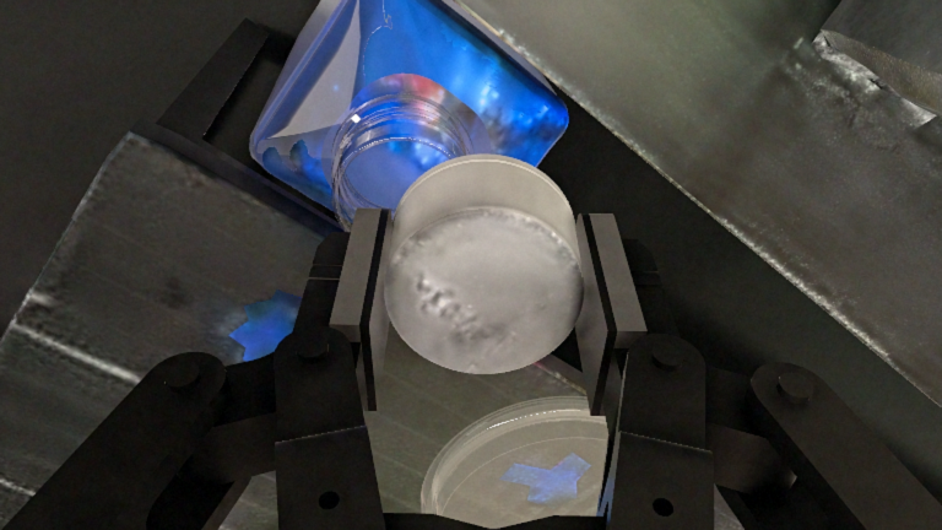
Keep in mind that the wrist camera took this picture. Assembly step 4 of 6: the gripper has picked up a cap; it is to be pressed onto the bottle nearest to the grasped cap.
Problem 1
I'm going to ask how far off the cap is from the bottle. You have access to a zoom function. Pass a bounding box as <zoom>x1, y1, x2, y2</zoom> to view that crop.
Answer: <zoom>260, 40, 670, 450</zoom>
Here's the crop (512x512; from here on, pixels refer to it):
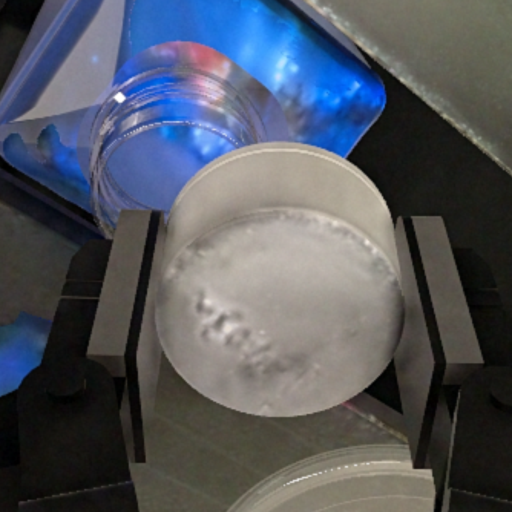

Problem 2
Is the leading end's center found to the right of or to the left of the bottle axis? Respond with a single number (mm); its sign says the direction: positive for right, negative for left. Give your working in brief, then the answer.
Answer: Leading end at [279, 248], bottle at [179, 201]
Gap along the axis ≈ 17.7 mm
Pushed straight on, it lands at [268, 205]
Its miss has a component of 88.4 px right
Scale that way ≈ 5.2 px/mm
Offset = 88.4 / 5.2 = 17.0 mm
Final answer: 17.0

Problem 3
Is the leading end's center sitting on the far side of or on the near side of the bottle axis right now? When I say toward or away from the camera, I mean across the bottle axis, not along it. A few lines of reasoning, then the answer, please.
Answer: Leading end at [279, 248], bottle at [179, 201]
Gap along the axis ≈ 17.7 mm
Pushed straight on, it lands at [268, 205]
Its miss has a component of 15.9 px to the far side
Scale that way ≈ 4.7 px/mm
Offset = 15.9 / 4.7 = 3.4 mm
Final answer: far side

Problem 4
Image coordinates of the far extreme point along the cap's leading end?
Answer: [288, 343]

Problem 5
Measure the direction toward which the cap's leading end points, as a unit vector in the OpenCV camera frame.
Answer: [0.01, -0.52, 0.86]

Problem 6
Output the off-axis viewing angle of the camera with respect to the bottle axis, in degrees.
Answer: 25 degrees
